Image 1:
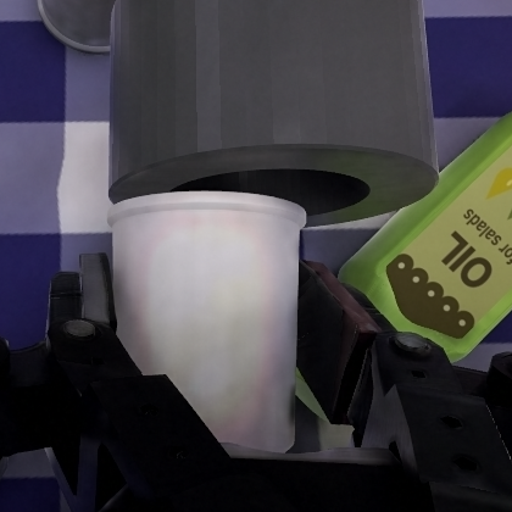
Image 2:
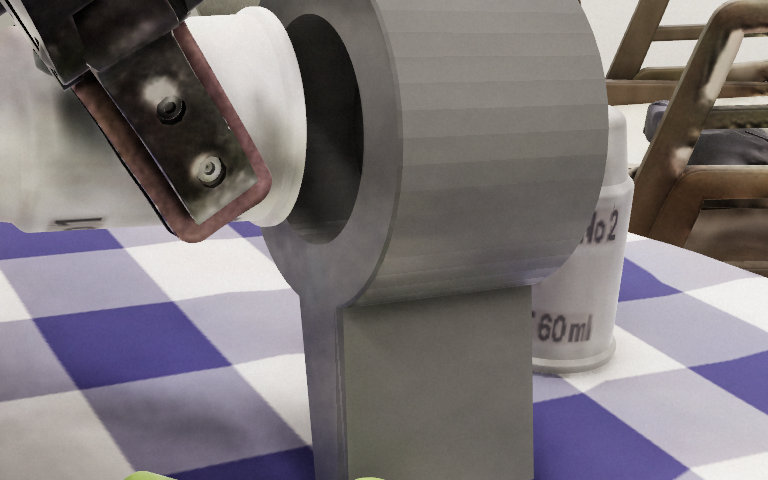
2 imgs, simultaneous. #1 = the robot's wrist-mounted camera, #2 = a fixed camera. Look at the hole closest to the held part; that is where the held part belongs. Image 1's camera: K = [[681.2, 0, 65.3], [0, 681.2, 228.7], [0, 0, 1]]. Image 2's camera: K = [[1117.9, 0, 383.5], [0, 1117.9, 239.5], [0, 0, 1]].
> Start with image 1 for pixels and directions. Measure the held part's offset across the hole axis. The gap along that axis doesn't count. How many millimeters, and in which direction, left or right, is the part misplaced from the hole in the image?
13.8 mm, left
